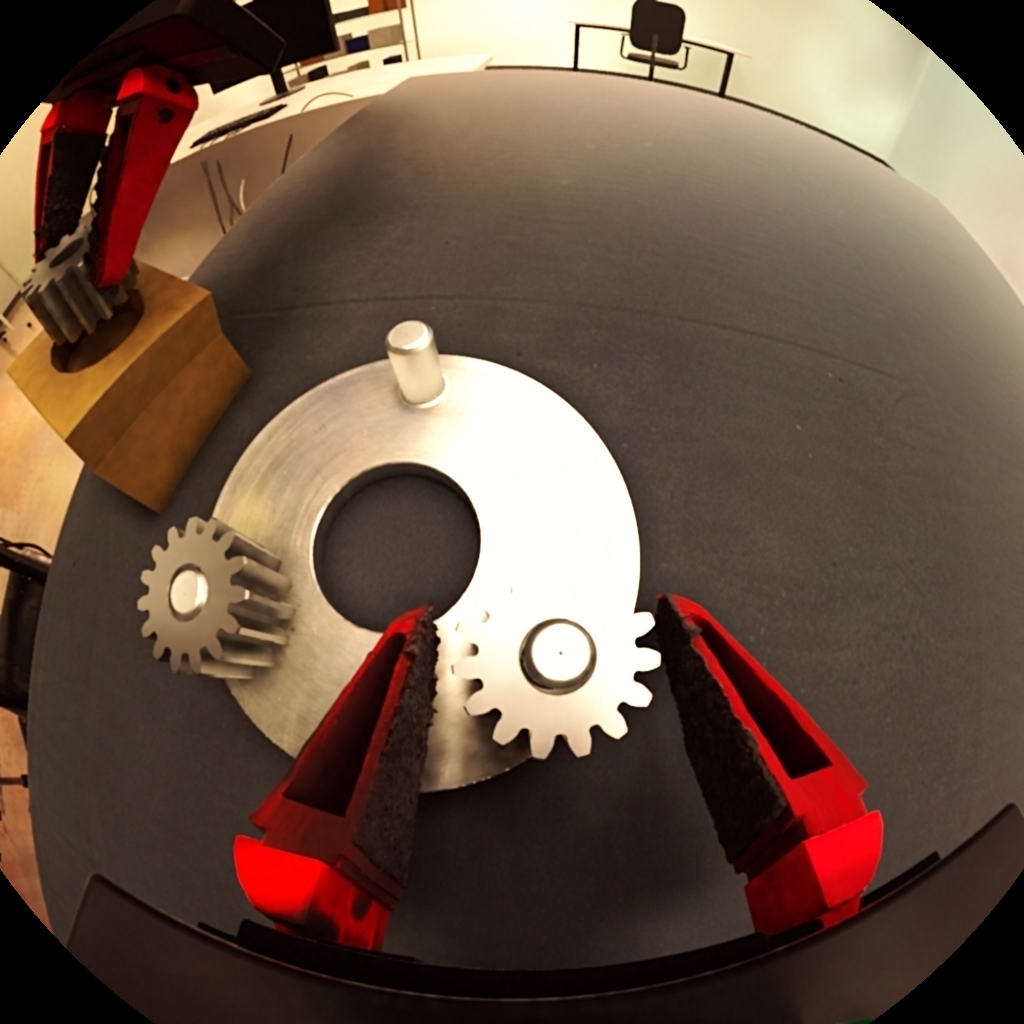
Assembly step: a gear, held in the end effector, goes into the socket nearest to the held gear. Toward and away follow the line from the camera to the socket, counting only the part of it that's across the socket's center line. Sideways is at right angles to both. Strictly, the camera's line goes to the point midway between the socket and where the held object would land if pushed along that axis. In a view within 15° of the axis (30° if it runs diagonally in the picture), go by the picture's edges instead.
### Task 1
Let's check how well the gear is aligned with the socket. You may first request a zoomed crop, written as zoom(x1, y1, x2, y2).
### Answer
zoom(0, 210, 210, 420)
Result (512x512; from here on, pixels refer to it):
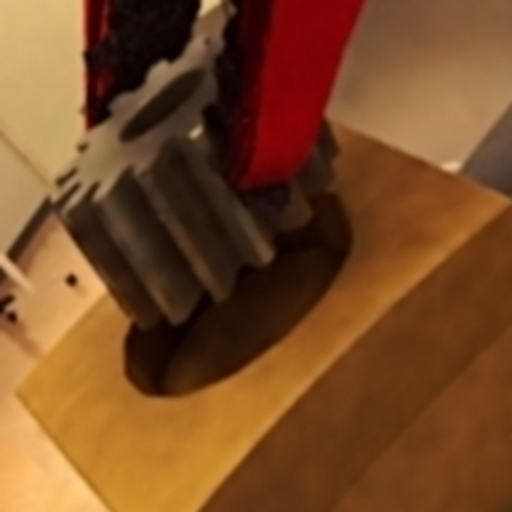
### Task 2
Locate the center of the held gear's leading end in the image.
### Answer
[229, 224]
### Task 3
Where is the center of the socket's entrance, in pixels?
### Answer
[234, 284]
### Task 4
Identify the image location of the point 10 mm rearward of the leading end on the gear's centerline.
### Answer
[202, 178]
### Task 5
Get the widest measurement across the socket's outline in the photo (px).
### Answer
281 px
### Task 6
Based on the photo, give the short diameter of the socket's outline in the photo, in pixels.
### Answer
133 px
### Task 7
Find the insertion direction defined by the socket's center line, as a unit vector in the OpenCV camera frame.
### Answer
[-0.28, 0.39, 0.87]
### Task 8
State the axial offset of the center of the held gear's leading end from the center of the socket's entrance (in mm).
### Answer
5.4 mm
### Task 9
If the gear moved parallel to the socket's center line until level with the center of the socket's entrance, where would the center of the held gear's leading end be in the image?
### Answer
[240, 249]
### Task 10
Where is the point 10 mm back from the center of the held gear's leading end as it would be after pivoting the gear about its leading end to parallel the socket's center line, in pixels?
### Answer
[207, 176]
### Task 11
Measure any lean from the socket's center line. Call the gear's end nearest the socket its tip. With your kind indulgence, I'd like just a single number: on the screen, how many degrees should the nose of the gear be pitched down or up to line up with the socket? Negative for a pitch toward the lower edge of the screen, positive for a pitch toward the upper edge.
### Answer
-5°
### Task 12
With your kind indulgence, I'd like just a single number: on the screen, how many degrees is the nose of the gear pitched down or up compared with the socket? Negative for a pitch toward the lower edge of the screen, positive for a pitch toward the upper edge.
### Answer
+5°
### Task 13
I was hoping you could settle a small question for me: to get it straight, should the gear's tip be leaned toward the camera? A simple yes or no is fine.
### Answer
No
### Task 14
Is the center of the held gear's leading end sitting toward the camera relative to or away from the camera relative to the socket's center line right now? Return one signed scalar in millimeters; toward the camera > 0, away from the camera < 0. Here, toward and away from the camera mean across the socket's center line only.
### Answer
-8.2
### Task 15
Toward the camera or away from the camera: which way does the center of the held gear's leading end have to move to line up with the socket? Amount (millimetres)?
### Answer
Toward, 8.2 mm
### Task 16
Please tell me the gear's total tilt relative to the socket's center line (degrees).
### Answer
6°
